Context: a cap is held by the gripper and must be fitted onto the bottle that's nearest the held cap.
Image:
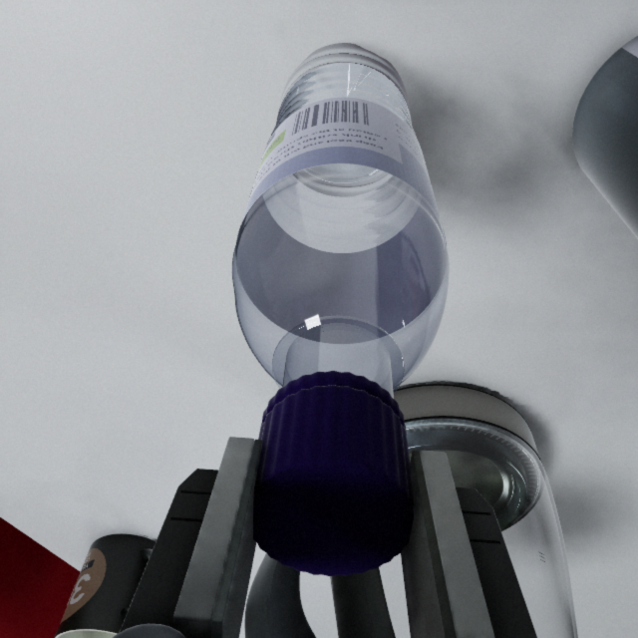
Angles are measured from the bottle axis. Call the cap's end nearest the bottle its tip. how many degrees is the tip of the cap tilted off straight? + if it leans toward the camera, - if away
-7°

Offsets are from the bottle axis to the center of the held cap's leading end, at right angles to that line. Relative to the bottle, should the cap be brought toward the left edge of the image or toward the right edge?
It should be brought toward the right edge.

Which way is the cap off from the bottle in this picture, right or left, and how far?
Left, 1 mm

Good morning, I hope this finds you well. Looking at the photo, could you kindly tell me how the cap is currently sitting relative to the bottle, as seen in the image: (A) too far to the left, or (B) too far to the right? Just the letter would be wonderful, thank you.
A
